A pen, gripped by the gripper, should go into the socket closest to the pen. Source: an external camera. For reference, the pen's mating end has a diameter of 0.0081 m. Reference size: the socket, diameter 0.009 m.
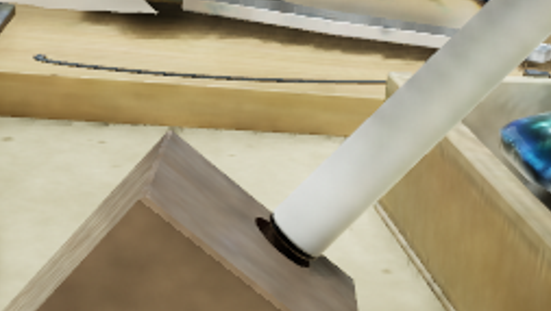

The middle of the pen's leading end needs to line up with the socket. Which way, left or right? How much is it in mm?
0.4 mm left
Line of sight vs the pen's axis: 76 deg
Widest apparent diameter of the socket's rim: 72 px
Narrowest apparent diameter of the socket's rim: 18 px
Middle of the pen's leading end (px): (290, 239)
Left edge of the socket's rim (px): (256, 217)
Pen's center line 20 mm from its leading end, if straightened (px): (398, 126)
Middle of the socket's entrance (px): (282, 242)

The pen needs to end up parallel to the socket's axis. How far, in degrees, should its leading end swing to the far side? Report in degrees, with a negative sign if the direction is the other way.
0

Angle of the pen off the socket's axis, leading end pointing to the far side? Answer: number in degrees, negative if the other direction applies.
0
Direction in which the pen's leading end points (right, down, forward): [-0.73, 0.68, 0.12]

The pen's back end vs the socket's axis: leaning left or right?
Right

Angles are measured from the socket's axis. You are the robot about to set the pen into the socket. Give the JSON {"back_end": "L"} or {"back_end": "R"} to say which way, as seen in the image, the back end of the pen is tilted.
{"back_end": "R"}
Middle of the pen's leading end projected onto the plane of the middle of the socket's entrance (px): (285, 244)
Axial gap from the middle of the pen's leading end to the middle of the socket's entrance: 0.8 mm
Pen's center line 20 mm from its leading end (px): (402, 130)
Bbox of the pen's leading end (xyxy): [266, 216, 313, 263]
